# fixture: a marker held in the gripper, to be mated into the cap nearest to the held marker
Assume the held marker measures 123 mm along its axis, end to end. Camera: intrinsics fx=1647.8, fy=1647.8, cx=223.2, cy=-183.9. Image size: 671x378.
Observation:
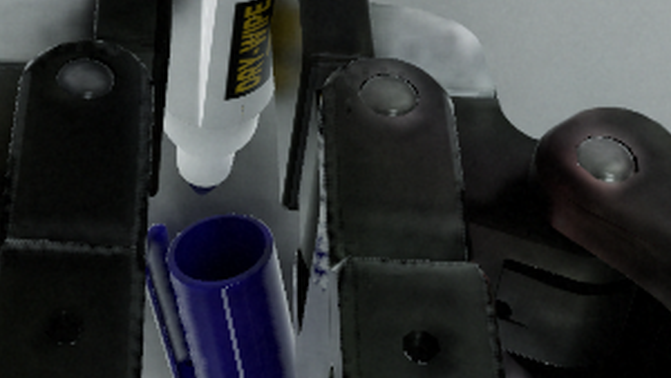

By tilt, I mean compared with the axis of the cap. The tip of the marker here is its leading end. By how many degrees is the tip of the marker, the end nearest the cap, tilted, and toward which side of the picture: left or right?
9° to the left
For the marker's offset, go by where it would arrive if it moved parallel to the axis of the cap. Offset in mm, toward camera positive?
3 mm
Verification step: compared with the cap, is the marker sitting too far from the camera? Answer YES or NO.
NO
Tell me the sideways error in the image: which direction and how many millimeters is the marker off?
Left, 1 mm
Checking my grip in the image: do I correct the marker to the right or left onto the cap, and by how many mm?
Right, 1 mm
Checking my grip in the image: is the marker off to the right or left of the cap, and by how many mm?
Left, 1 mm
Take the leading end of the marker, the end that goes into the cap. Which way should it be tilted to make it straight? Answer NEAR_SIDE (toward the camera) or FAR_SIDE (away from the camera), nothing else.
NEAR_SIDE
